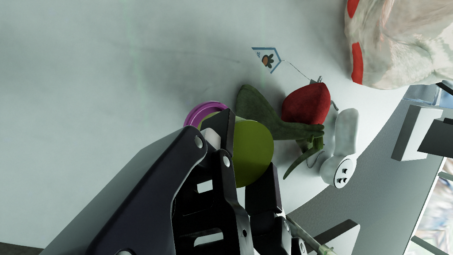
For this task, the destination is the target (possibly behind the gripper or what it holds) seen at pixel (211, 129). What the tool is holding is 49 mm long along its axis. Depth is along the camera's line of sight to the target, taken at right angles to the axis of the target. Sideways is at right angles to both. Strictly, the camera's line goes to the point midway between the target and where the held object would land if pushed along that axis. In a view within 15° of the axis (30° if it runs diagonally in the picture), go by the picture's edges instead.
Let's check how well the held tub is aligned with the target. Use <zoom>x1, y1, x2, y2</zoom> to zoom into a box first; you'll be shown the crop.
<zoom>160, 70, 280, 190</zoom>
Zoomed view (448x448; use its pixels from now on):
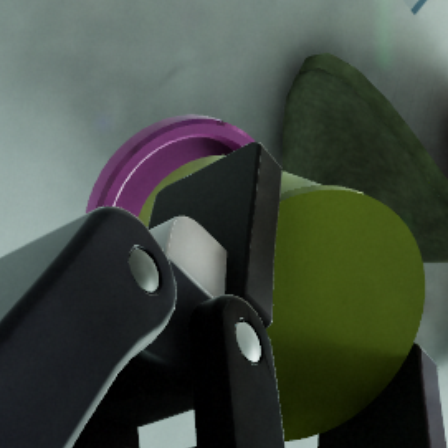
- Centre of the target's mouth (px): [192, 224]
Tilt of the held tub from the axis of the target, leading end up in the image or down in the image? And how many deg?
Up, 4°
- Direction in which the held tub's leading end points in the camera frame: [-0.41, -0.30, 0.86]
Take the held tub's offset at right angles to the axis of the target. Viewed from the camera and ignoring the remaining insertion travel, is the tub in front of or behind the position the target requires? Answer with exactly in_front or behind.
in_front
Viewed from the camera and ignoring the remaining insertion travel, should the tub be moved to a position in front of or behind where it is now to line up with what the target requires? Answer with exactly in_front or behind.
behind
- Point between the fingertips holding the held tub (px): [300, 272]
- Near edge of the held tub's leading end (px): [146, 193]
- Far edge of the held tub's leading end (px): [269, 272]
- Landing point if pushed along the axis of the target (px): [183, 217]
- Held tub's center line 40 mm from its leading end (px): [293, 305]
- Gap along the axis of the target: 12.3 mm
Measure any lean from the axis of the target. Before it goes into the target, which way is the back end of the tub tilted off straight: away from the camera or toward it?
The back end is tilted 8° toward the camera.
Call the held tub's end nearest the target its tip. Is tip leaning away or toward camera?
away
